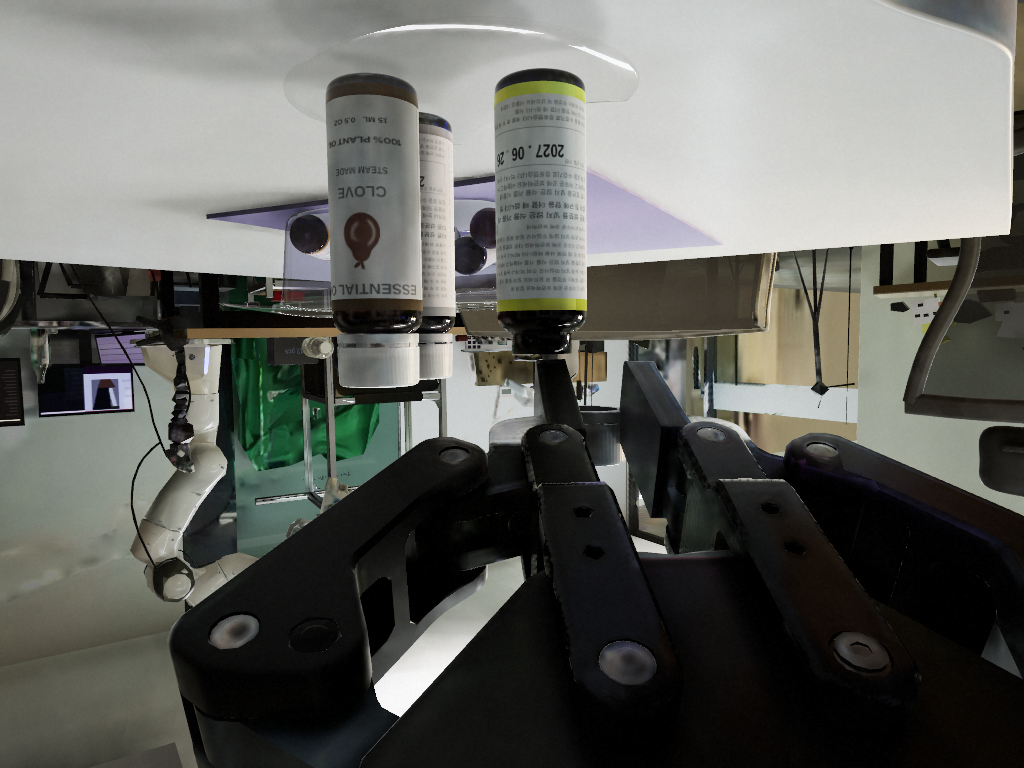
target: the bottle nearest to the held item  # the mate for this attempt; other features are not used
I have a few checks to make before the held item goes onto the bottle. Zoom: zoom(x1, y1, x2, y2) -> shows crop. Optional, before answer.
zoom(450, 220, 730, 500)
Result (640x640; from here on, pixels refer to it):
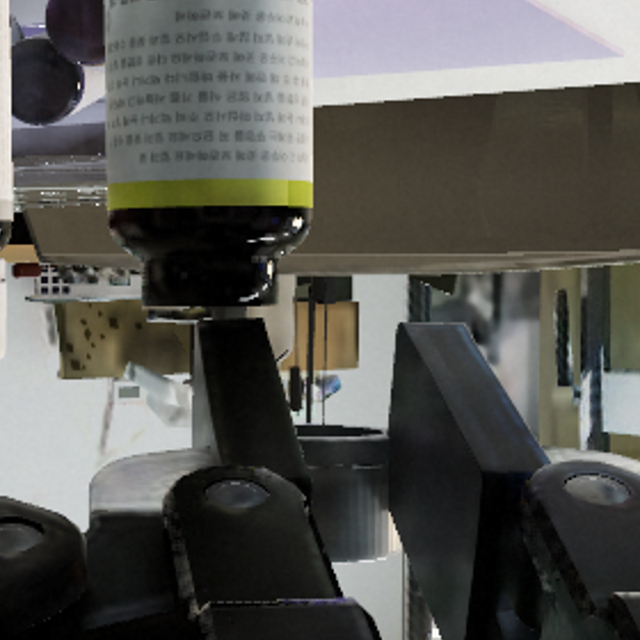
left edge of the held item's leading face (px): (219, 429)
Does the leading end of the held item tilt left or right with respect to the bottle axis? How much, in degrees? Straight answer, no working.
right, 0.8 degrees
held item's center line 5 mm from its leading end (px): (311, 474)
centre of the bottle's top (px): (210, 305)
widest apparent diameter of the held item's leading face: 187 px
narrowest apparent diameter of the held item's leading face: 16 px
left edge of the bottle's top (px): (141, 305)
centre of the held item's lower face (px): (312, 430)
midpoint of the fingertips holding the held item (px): (323, 405)
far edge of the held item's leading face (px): (309, 423)
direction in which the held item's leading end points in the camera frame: [0.01, -1.00, -0.05]
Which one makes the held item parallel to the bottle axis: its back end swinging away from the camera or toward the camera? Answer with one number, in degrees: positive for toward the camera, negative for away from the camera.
-1.5
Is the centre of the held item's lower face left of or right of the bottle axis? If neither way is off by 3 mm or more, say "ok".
right
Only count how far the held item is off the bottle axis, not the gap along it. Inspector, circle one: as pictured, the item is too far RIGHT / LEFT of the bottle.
Right
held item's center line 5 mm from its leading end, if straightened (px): (312, 473)
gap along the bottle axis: 15 mm
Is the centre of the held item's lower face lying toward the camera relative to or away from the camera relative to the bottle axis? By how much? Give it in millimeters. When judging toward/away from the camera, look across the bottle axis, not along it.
Unclear from this view: probably between 6 mm toward and 20 mm away. I'd look again from closer, or from another side.
